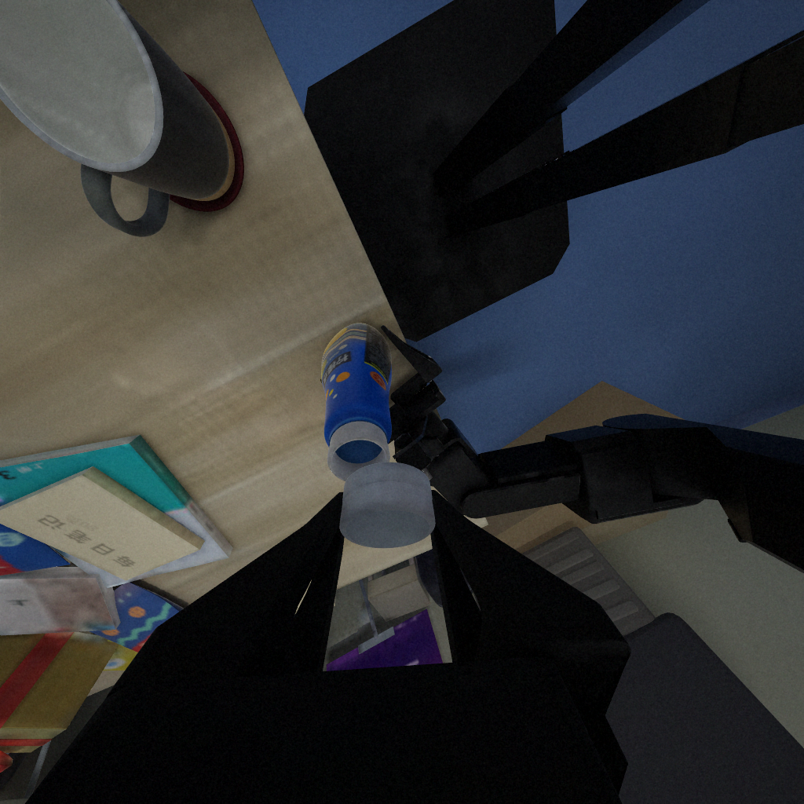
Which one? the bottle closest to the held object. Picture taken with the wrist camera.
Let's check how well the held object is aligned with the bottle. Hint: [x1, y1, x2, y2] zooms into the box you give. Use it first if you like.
[320, 360, 490, 530]
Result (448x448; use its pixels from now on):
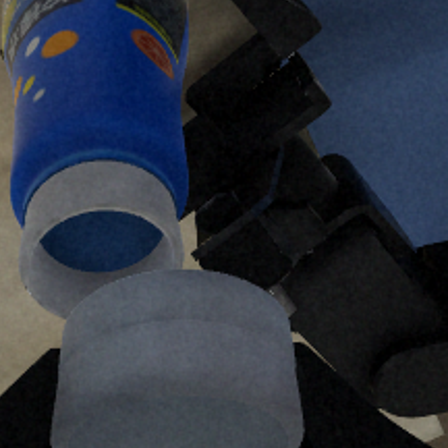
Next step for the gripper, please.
Tilt the held object's tail end 6° right and 11° to the near side, pivoting on its leading end. Move the held object 13.4 mm left and 3.2 mm to the far side. Then guide it straight on.
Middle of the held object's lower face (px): x=177, y=336
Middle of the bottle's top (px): x=103, y=267
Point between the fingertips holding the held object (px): x=178, y=374
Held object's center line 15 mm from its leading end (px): x=178, y=418
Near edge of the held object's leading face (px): x=173, y=266
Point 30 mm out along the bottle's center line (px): x=106, y=385
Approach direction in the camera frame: [-0.16, -0.48, 0.86]
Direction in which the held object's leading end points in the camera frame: [-0.05, -0.64, 0.77]
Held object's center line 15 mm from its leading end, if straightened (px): x=188, y=407
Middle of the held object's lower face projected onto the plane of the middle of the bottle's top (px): x=164, y=248
